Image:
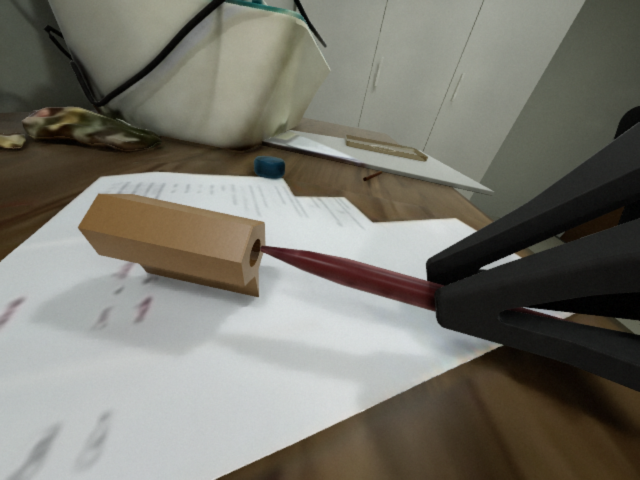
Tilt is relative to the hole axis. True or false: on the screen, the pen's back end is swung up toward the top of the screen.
False
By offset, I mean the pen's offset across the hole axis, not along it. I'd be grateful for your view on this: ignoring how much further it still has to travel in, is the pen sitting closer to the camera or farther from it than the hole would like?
closer
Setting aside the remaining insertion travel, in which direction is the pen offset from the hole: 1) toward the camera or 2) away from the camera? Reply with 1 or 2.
1
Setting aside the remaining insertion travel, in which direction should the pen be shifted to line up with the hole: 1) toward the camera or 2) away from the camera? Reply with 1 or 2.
2
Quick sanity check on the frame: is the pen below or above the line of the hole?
Above
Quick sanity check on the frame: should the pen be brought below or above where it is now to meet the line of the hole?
Below
